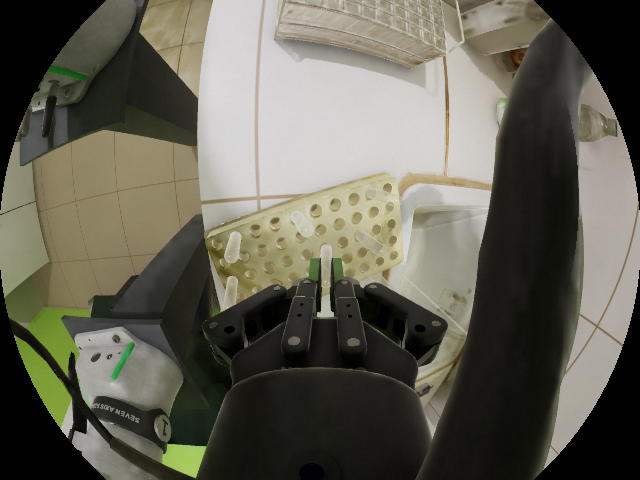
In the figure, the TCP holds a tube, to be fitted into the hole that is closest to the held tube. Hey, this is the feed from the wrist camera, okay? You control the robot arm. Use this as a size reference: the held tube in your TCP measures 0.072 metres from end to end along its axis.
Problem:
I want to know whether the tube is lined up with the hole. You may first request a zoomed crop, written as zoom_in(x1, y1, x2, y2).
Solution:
zoom_in(270, 210, 370, 310)
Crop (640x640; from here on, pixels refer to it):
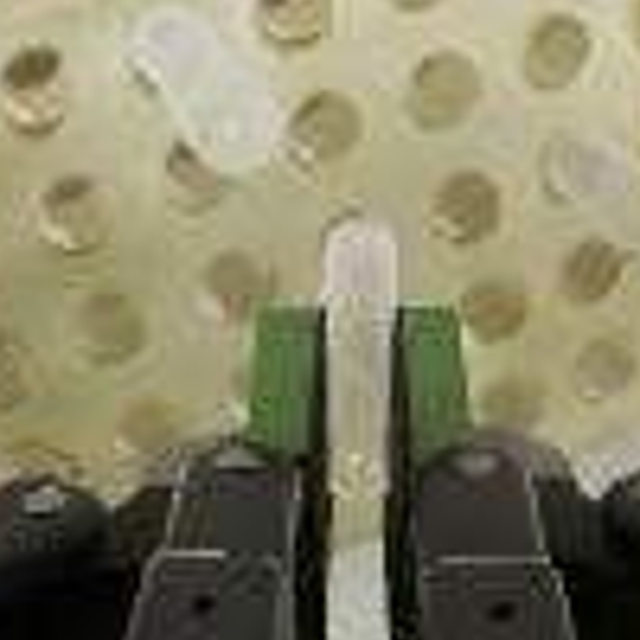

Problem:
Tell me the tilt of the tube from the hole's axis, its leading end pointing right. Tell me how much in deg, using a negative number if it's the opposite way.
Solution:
18

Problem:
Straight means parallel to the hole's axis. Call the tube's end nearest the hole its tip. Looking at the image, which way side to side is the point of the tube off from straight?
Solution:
Right
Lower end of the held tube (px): (360, 249)
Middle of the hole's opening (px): (353, 244)
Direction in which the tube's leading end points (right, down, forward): [0.03, -0.34, 0.94]
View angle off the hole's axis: 28°
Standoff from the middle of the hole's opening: 2.7 mm
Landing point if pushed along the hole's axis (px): (355, 244)
